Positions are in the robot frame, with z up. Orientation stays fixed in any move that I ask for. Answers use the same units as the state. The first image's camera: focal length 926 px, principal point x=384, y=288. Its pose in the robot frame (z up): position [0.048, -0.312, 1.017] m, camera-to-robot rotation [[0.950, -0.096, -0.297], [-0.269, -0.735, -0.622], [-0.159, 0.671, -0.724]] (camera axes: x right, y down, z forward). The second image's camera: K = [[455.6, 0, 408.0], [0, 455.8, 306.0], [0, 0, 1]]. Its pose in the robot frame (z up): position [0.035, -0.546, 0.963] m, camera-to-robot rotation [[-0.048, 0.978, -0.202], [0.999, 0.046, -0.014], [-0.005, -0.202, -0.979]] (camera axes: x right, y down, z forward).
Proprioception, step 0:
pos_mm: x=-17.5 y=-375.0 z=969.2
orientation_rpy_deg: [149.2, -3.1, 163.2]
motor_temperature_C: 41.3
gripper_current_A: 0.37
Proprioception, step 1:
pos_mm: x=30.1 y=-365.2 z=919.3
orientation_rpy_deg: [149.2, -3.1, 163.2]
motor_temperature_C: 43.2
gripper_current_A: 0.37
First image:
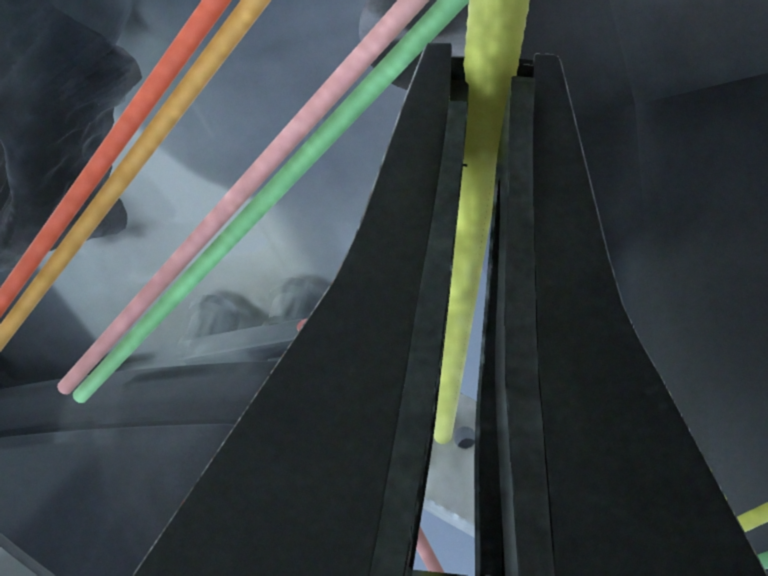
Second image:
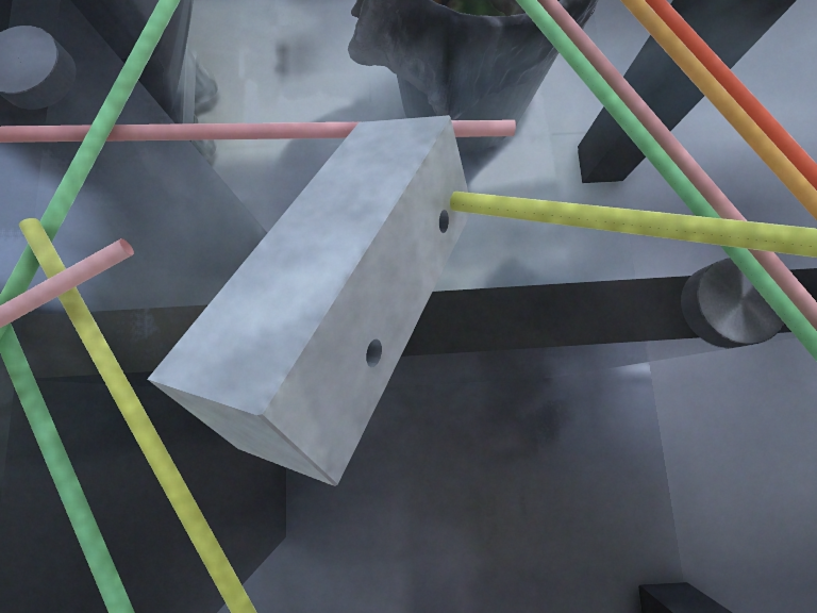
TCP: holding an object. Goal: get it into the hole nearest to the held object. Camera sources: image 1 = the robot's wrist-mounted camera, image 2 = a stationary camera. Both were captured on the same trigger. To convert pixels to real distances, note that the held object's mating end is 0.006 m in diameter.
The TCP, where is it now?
x=30.1 y=-365.2 z=919.3
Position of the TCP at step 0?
x=-17.5 y=-375.0 z=969.2
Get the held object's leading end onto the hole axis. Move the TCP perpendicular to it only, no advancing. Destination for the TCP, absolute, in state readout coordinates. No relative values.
x=36.9 y=-366.5 z=919.2
